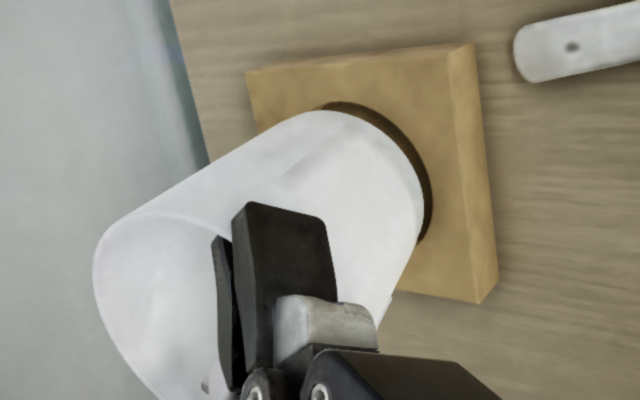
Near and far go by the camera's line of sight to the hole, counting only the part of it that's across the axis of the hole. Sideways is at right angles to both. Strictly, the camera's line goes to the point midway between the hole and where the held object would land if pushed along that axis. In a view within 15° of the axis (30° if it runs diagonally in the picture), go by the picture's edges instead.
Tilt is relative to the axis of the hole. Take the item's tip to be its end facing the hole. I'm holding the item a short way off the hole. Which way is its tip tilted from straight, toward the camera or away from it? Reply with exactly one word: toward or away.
away

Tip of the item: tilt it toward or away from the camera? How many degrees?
Toward, 7°

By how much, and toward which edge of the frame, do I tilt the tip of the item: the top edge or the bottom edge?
8° toward the bottom edge

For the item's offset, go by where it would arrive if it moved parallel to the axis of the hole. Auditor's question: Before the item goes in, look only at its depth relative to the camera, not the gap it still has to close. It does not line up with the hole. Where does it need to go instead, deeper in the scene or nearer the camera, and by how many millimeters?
Deeper in the scene, 7.8 mm
